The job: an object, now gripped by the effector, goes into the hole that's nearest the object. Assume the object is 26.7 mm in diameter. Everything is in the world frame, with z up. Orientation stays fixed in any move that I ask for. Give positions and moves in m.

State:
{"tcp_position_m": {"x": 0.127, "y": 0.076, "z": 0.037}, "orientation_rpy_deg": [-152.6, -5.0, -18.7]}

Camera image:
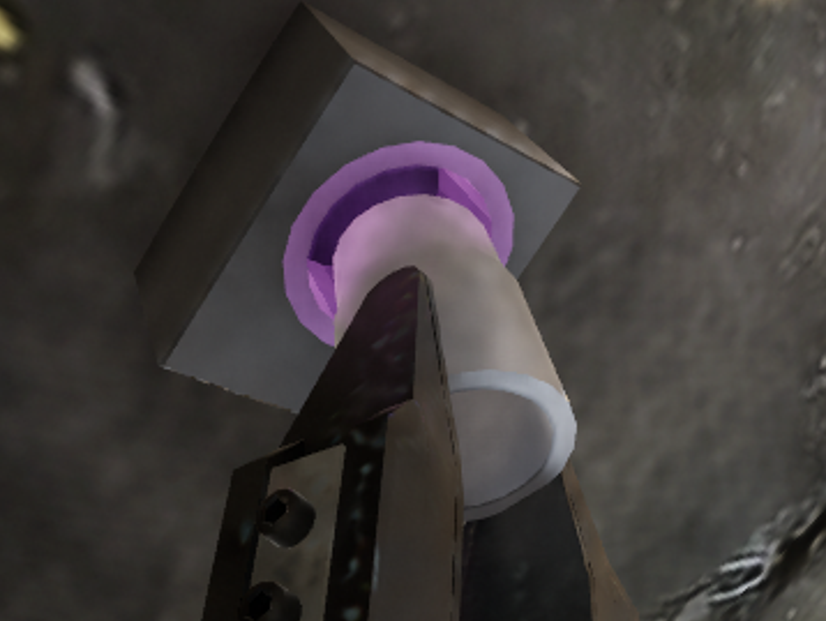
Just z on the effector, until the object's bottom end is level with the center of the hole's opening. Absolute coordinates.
{"x": 0.127, "y": 0.076, "z": 0.030}

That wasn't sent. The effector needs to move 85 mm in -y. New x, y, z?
{"x": 0.127, "y": -0.009, "z": 0.037}
